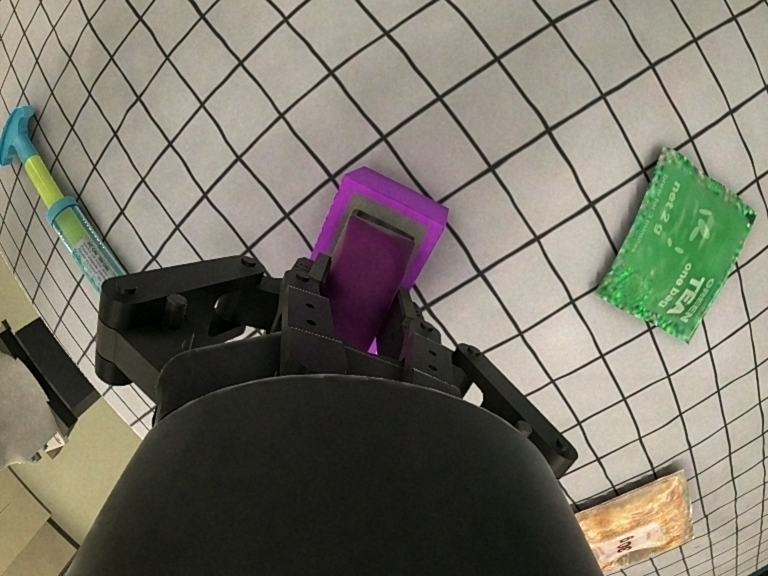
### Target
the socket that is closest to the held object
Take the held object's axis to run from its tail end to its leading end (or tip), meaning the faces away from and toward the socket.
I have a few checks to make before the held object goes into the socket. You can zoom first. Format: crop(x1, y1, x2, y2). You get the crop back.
crop(250, 120, 510, 380)
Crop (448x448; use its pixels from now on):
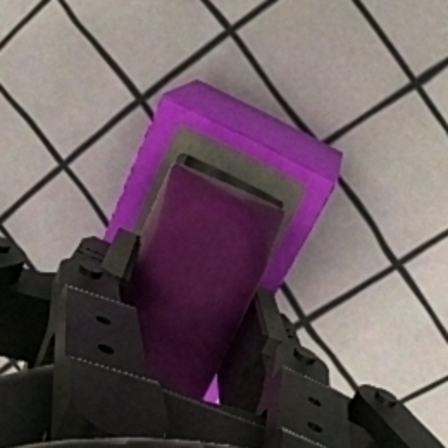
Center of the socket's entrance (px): (188, 272)
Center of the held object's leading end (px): (179, 285)
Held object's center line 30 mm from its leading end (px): (181, 316)
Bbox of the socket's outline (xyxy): [103, 149, 287, 379]
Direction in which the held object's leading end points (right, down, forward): [-0.09, -0.25, 0.96]
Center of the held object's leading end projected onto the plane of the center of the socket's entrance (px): (189, 269)
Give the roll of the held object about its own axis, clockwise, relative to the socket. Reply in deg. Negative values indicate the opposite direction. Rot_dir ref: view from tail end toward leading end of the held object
-0.8
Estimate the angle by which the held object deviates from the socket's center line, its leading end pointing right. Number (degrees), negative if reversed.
-16.2
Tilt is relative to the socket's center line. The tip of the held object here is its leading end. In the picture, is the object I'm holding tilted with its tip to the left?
Yes
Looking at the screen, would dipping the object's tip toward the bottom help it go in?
No
